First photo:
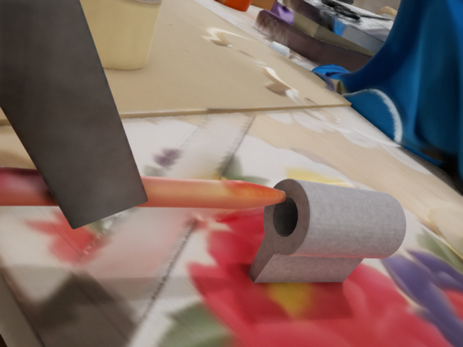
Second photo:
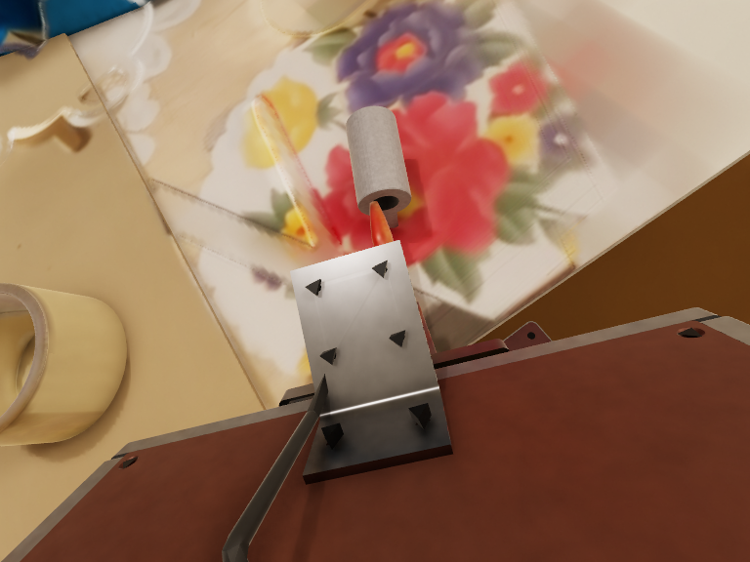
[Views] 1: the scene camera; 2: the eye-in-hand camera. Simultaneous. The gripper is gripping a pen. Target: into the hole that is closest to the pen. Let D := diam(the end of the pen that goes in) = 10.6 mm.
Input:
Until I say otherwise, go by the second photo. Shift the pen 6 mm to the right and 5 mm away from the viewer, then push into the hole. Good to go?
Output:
Not yet. Swing the pen's tail end 4 deg to the left, pivoting on its leading end. Then make that move, and guide it straight in.

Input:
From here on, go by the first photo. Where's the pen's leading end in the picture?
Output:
(282, 196)

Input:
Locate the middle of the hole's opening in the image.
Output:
(284, 216)

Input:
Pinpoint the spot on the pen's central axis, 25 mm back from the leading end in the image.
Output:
(227, 194)

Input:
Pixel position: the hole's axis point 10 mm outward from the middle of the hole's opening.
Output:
(263, 214)

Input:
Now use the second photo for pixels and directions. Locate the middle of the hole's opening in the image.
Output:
(384, 203)

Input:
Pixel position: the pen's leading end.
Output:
(373, 203)

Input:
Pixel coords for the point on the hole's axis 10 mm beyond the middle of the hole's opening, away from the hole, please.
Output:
(387, 219)

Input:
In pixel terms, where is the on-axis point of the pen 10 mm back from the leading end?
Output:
(377, 220)

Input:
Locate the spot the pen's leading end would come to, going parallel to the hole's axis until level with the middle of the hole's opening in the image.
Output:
(373, 201)

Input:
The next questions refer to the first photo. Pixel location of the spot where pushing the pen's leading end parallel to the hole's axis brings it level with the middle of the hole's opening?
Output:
(285, 197)

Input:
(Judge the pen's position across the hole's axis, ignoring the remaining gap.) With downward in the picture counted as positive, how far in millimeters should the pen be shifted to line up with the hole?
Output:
+7 mm

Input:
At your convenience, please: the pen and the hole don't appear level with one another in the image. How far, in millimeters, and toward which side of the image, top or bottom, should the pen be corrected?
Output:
Toward the bottom, 7 mm
